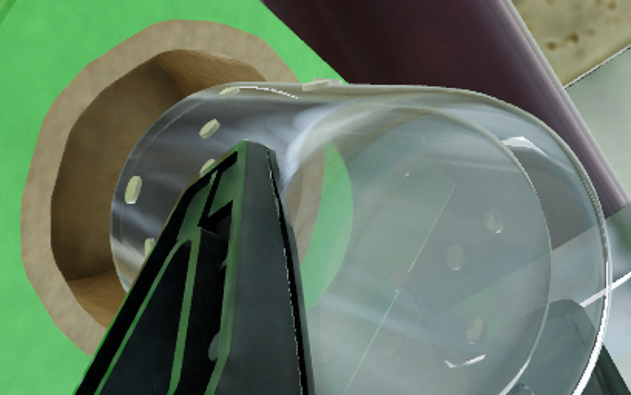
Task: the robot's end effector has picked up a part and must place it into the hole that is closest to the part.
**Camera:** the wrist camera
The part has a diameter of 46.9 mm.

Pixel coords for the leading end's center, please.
x=239, y=217

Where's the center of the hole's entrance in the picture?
x=187, y=197

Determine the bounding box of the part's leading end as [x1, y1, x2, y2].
[107, 83, 356, 349]

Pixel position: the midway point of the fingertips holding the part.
x=395, y=258

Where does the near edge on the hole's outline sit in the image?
x=61, y=150

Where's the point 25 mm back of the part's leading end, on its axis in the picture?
x=309, y=244

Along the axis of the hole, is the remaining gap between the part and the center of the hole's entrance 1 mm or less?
No

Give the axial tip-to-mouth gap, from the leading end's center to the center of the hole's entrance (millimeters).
15

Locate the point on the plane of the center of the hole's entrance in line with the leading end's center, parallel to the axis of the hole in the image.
x=187, y=197

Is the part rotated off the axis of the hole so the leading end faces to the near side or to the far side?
Far side

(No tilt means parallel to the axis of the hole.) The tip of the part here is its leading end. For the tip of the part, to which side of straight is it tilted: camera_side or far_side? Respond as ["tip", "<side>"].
["tip", "far_side"]

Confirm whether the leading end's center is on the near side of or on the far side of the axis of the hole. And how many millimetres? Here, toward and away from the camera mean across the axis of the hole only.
0 mm

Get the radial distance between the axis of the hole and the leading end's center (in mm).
0
